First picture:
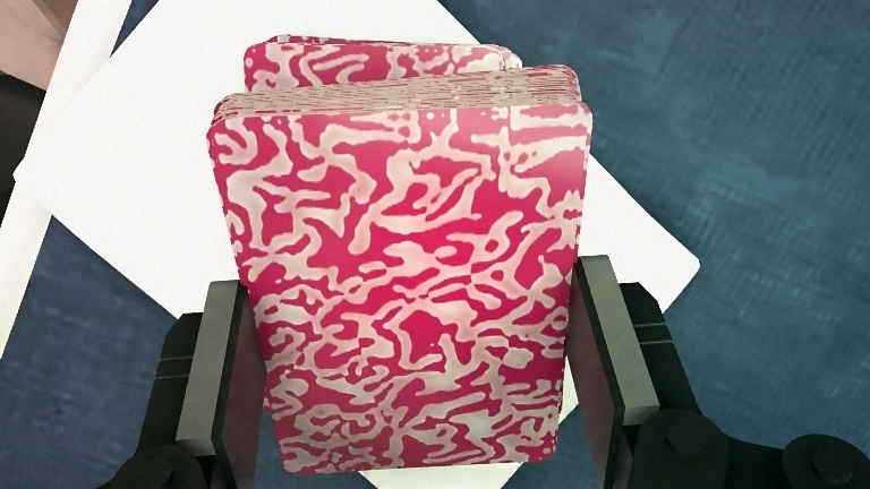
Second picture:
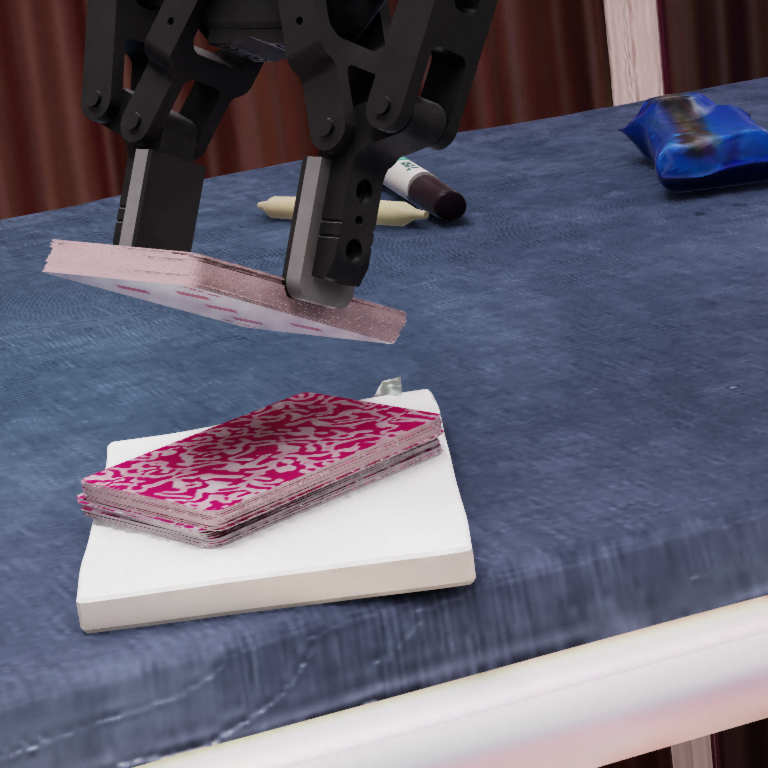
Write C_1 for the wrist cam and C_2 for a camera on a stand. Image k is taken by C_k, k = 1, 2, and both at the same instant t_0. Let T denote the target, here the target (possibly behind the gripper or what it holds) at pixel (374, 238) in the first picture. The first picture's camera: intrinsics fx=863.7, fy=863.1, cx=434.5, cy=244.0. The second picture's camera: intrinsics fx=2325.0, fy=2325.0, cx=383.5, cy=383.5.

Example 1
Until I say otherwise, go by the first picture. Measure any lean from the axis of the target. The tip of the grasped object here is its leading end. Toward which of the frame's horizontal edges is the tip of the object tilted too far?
Toward the top edge
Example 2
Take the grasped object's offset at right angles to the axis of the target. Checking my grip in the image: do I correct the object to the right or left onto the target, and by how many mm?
Left, 8.6 mm
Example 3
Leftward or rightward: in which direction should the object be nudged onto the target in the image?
Leftward
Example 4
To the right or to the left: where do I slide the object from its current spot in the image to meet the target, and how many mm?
To the left, 8.6 mm
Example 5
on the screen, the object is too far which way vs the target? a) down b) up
b
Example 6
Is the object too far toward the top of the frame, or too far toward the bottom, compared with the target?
Too far toward the top
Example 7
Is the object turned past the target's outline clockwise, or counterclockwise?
counterclockwise
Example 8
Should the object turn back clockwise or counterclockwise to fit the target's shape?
clockwise
